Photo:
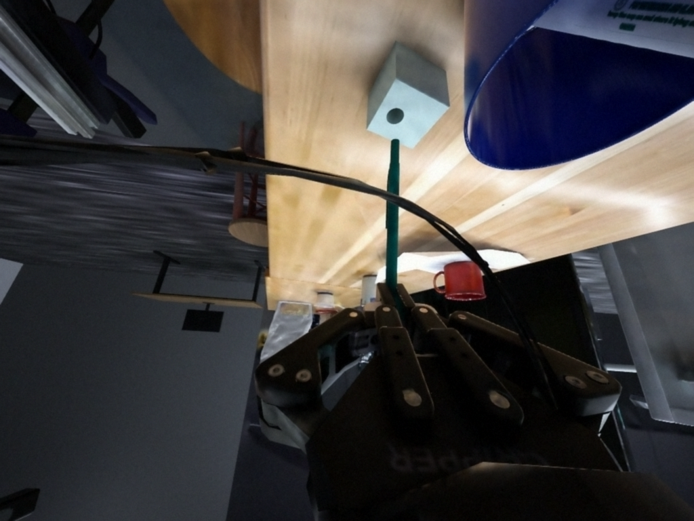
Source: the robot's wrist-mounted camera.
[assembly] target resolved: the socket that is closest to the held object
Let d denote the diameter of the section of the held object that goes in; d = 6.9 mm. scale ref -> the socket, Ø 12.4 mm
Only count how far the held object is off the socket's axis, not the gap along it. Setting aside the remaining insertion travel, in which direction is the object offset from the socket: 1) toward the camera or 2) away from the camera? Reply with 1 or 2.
2
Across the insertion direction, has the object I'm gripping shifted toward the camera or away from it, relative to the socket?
It has shifted away from the camera.
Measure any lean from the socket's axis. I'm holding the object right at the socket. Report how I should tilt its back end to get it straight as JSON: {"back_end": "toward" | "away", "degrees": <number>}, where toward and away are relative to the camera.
{"back_end": "toward", "degrees": 20}
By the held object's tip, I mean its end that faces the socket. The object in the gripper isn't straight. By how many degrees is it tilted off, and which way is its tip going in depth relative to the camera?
20°, tip toward the camera
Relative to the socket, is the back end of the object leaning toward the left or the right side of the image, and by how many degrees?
Toward the left side, 2 degrees
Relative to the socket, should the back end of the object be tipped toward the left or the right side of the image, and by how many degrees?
Toward the right side, 2 degrees
